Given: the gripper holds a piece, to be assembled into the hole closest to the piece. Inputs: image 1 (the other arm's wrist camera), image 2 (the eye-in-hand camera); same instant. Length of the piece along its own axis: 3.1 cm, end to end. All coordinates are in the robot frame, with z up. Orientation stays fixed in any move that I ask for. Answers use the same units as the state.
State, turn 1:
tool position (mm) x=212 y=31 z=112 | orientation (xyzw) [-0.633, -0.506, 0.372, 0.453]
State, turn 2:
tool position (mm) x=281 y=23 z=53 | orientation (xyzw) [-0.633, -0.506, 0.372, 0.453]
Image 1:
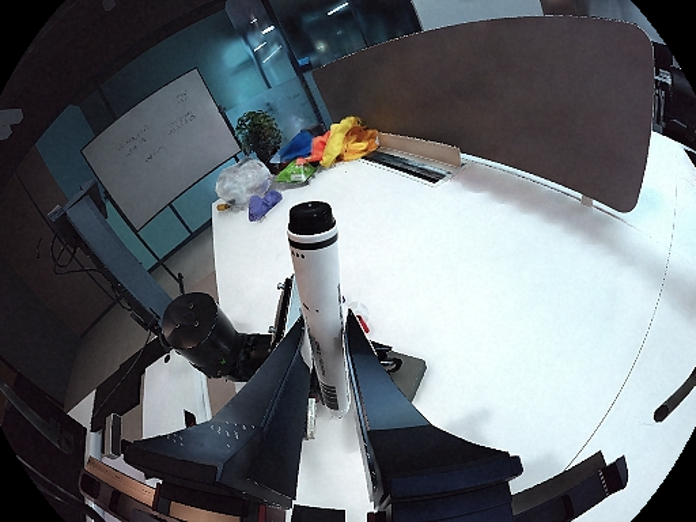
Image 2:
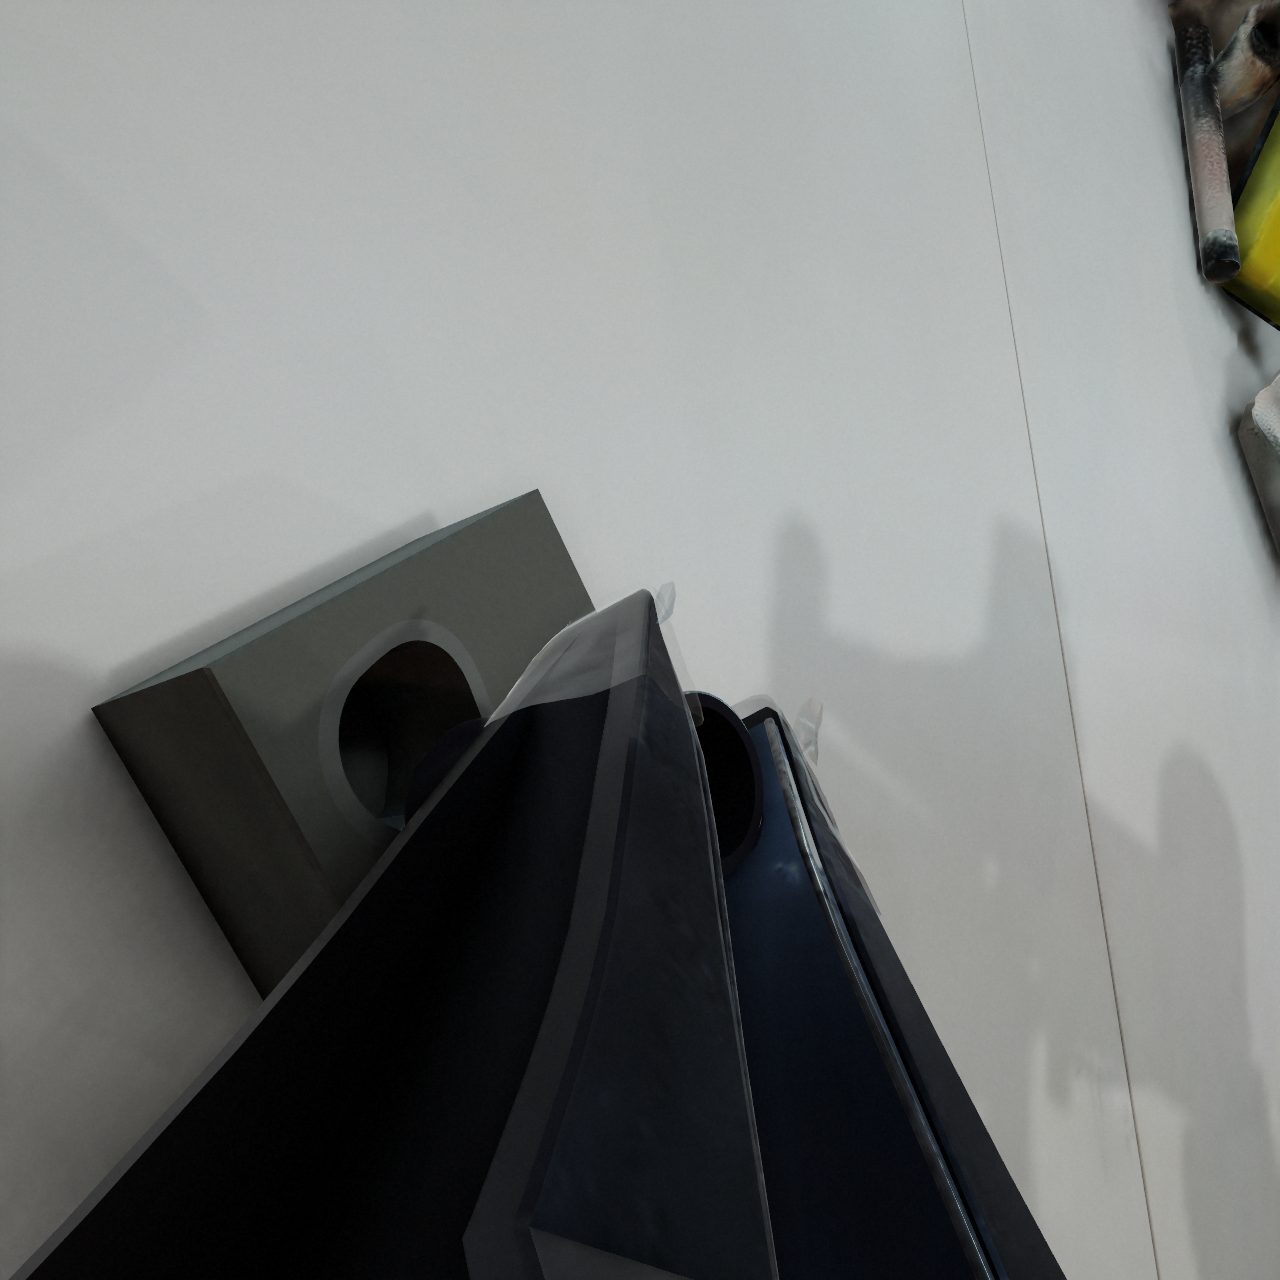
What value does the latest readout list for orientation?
[-0.633, -0.506, 0.372, 0.453]
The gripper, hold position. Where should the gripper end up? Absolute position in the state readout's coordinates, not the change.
x=281 y=23 z=53
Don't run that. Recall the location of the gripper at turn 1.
x=212 y=31 z=112
